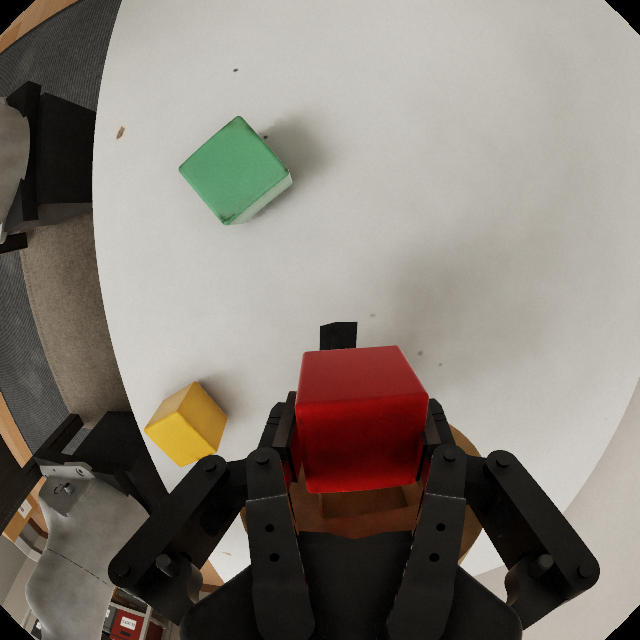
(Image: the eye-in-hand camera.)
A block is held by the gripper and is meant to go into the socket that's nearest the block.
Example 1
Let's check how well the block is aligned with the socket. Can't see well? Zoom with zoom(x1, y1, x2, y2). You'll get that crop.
zoom(260, 320, 510, 570)
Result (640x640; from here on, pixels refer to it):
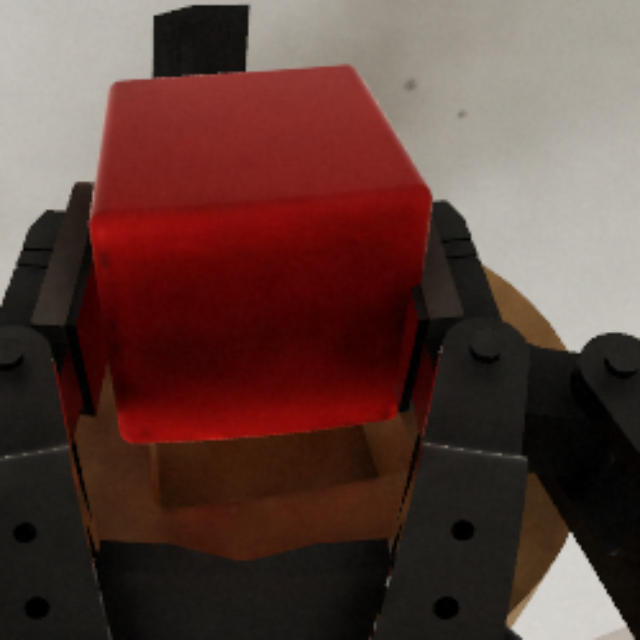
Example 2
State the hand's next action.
Swing the block's tail end 2.1 deg toward the camera, pivoting on its leading end. Turn it 3.0 deg counterclockwise, as seen from its tail end. Move the block 3.6 mm right. Then push it straight in.
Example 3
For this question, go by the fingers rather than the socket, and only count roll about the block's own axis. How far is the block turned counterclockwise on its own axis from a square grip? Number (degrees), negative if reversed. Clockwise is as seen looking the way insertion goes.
5.5
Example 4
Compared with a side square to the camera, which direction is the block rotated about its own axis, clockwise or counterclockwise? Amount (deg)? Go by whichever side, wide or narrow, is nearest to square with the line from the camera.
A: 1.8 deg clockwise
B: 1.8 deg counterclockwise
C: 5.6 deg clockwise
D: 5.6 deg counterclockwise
D
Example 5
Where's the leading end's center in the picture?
[250, 347]
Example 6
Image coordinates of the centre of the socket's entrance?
[268, 396]
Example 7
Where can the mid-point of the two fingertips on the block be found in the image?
[246, 234]
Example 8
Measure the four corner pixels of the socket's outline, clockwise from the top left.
[142, 328], [355, 300], [420, 468], [153, 510]
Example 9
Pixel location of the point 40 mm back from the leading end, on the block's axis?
[248, 168]
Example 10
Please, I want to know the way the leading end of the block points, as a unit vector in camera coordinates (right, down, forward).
[0.07, 0.95, 0.30]
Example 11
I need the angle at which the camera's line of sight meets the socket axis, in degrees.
40.0 deg
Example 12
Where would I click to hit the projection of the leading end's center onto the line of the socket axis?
[269, 345]
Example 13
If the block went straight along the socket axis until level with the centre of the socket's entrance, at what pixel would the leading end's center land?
[250, 398]
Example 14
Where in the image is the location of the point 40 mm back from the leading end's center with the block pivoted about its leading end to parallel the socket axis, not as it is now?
[245, 173]
